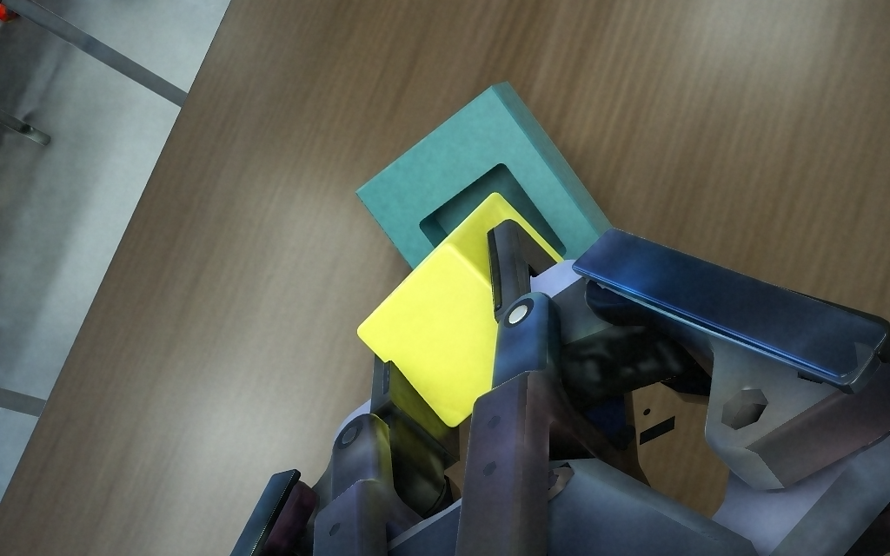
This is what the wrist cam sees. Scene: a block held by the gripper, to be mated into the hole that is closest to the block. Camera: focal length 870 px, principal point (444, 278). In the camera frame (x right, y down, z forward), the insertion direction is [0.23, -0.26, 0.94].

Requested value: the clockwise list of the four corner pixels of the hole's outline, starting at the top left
(416, 223), (502, 160), (569, 252), (481, 311)
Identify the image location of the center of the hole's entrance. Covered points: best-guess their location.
(491, 237)
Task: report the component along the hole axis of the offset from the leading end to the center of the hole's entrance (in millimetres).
11.0 mm
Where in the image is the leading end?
(496, 265)
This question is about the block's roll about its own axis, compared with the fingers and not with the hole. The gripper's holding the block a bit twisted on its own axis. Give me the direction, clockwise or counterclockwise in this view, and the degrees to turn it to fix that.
Clockwise, 7°
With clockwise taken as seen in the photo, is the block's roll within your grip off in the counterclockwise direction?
Yes
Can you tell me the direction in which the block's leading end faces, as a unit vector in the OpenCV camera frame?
[0.22, -0.27, 0.94]
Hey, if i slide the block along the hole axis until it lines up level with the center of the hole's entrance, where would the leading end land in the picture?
(503, 256)
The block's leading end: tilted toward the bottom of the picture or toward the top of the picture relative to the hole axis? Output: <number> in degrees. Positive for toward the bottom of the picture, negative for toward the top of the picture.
-1
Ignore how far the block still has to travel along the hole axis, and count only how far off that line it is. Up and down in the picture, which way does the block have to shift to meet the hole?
Up
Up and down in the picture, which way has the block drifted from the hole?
Down
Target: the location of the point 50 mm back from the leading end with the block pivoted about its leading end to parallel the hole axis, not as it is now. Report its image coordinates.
(456, 322)
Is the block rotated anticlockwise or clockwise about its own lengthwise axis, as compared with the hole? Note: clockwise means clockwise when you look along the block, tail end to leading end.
Anticlockwise
